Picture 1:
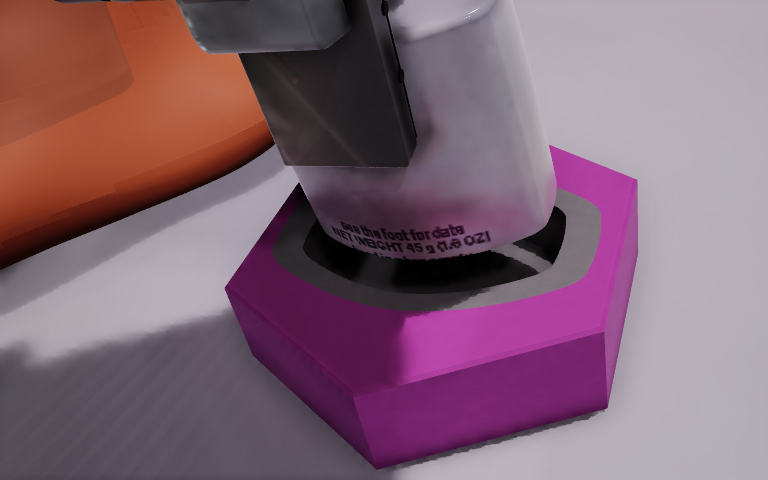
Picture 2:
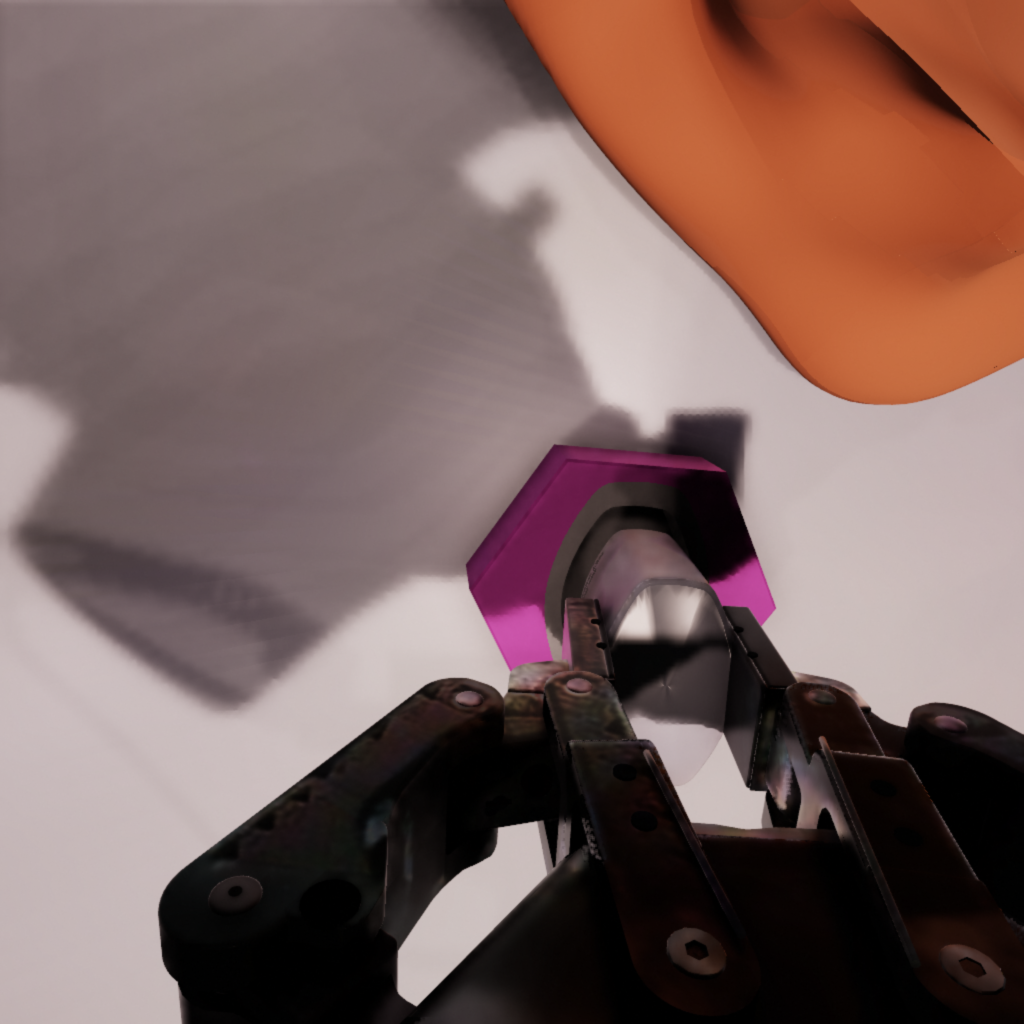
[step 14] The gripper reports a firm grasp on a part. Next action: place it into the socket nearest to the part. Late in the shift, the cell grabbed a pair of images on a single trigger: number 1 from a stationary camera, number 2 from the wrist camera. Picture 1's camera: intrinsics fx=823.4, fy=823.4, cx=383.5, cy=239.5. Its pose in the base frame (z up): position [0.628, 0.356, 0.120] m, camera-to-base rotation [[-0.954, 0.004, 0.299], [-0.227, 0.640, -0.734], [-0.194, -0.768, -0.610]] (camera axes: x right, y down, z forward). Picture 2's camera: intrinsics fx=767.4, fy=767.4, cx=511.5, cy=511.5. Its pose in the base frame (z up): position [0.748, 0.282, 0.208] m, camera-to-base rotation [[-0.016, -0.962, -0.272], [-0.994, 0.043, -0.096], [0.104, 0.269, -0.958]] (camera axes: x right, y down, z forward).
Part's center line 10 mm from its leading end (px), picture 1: (421, 165)
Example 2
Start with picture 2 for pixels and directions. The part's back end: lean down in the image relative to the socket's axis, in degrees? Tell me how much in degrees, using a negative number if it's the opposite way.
-5
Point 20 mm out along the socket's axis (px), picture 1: (413, 147)
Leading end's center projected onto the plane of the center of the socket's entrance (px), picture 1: (440, 230)
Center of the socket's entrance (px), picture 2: (627, 599)
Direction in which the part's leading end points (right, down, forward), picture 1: [0.31, 0.68, 0.66]
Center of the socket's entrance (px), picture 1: (431, 231)
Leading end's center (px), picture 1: (435, 203)
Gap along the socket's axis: 7 mm
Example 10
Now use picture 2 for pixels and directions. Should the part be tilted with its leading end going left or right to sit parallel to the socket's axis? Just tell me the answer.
Left
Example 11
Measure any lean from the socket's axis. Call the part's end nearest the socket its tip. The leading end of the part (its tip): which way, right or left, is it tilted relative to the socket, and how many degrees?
Right, 7°
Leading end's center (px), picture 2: (634, 616)
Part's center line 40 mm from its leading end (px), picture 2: (661, 676)
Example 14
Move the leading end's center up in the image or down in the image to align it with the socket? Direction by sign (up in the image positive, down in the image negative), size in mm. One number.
2
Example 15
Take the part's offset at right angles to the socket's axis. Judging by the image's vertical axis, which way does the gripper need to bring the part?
Up
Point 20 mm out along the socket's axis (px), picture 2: (647, 631)
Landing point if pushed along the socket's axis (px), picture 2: (628, 606)
